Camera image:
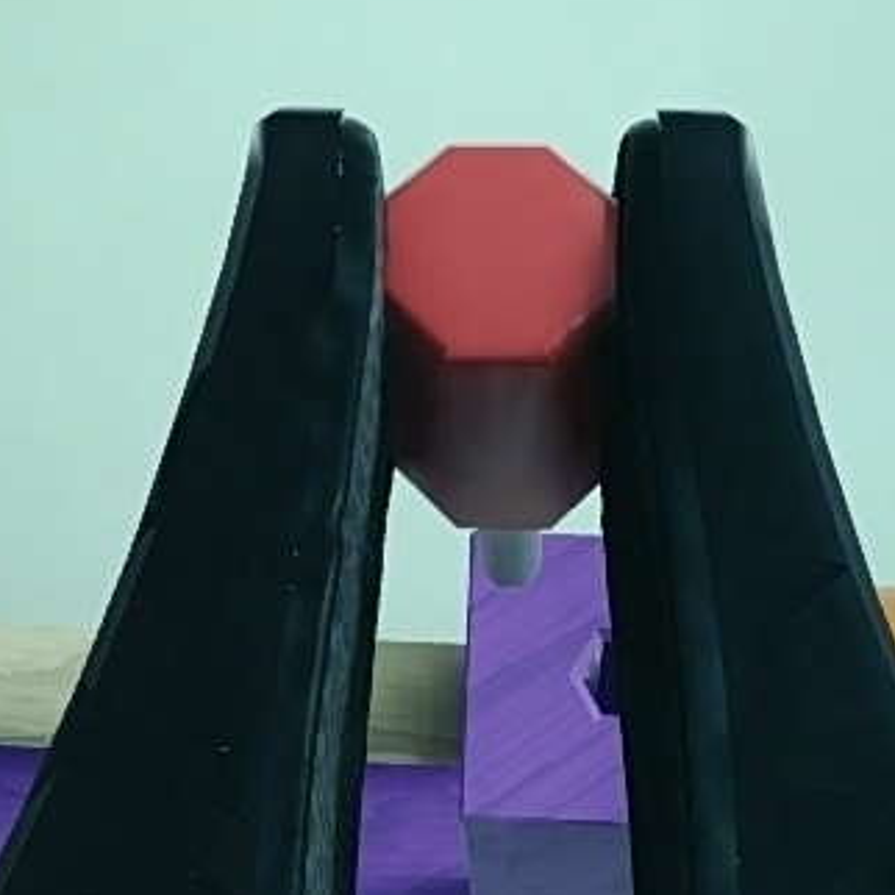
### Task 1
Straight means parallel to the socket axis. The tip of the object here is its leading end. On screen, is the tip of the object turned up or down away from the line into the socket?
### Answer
down

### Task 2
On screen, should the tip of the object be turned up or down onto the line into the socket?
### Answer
up

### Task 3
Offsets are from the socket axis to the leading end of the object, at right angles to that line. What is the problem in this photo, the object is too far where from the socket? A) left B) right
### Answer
A

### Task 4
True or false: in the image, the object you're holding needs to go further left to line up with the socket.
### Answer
False

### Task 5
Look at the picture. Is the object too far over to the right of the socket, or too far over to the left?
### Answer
left

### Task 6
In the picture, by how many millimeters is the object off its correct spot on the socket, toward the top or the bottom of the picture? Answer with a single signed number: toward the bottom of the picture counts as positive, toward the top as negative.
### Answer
-2.3 mm
